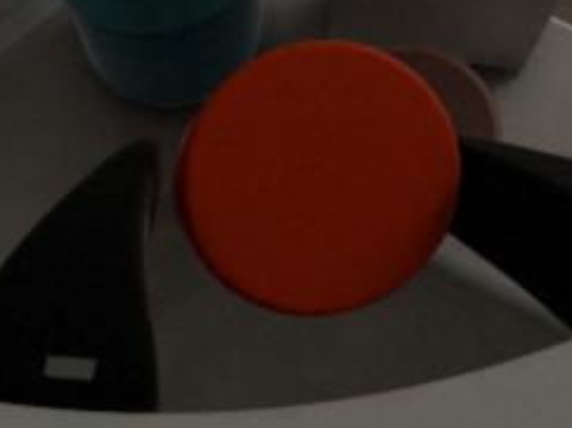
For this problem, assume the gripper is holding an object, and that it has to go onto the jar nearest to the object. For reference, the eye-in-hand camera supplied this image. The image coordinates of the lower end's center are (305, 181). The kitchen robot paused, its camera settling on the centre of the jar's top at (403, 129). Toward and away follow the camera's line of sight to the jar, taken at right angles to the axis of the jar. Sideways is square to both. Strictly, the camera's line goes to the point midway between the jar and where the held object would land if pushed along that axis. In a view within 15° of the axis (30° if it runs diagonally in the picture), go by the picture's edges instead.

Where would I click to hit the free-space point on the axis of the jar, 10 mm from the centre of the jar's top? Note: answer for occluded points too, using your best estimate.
(411, 112)
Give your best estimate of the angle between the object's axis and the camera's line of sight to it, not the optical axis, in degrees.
14.7
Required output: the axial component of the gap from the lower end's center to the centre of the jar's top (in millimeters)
16.3
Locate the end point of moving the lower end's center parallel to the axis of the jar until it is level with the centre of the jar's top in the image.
(301, 204)
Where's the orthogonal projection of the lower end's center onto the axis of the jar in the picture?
(415, 100)
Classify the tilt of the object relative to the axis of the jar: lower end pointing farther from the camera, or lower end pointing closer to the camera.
Farther
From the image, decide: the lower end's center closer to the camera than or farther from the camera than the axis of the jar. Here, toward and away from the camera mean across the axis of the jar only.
Closer
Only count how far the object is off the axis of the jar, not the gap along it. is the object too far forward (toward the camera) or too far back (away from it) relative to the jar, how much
too far forward, 25.3 mm
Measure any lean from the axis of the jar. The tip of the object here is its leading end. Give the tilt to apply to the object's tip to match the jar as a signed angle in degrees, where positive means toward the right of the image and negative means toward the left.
+16.2°
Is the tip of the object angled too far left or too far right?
Too far left
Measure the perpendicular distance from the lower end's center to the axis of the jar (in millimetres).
30.8
